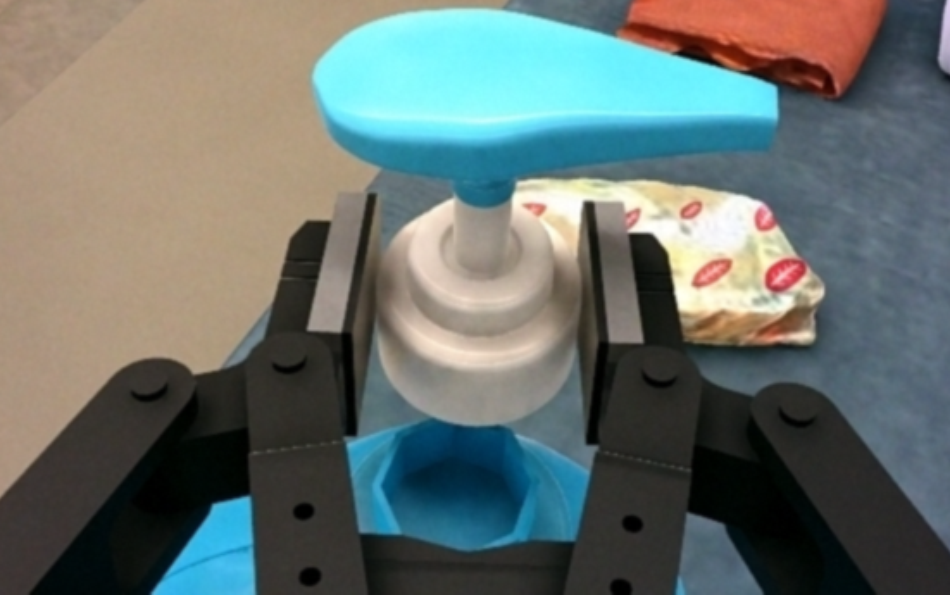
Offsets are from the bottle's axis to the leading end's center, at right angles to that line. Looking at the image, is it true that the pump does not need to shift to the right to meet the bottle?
Yes
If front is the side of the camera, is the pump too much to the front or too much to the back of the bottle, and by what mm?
Too much to the back, 20.3 mm.
